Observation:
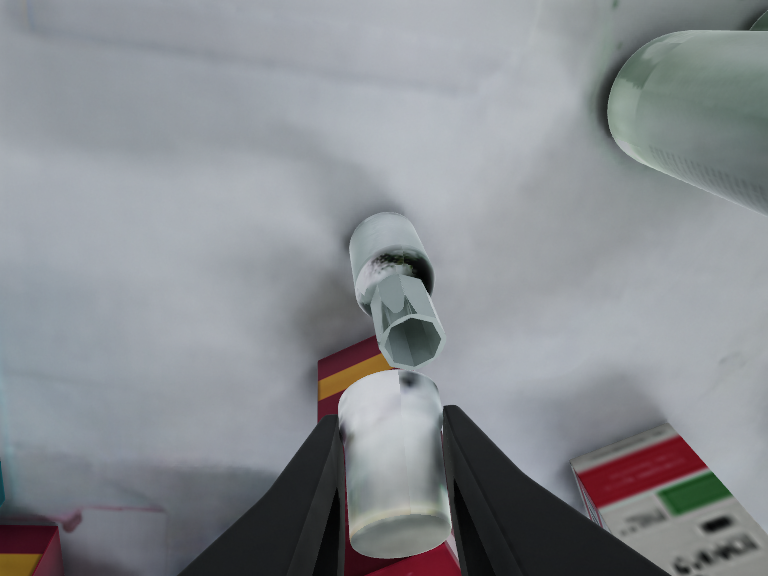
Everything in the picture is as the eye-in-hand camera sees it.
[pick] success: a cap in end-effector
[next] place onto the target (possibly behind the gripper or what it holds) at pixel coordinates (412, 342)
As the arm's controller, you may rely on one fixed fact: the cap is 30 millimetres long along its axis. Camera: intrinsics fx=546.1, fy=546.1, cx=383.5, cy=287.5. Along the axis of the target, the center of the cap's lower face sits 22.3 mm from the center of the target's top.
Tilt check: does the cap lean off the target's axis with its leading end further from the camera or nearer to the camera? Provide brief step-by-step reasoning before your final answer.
If it were straight, the cap would be seen about 38° from end-on
It's seen about 54° from end-on
Its back end leans 54 - 38 = 16° further from the camera, so its leading end points nearer to the camera
So: Nearer

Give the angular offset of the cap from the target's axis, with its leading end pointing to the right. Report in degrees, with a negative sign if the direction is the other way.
+6

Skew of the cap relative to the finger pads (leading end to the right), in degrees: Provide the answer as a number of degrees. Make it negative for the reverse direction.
-1

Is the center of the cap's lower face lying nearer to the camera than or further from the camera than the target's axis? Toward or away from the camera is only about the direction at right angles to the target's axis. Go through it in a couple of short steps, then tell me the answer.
Leading end at (388, 398), target at (412, 342)
Gap along the axis ≈ 22.3 mm
Pushed straight on, it lands at (377, 344)
Its miss has a component of 6.4 px nearer to the camera
Scale that way ≈ 3.38 px/mm
Offset = 6.4 / 3.38 = 1.9 mm
So: Nearer
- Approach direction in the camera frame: [-0.11, -0.43, 0.90]
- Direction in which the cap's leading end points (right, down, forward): [-0.07, -0.68, 0.73]
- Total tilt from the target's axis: 17°
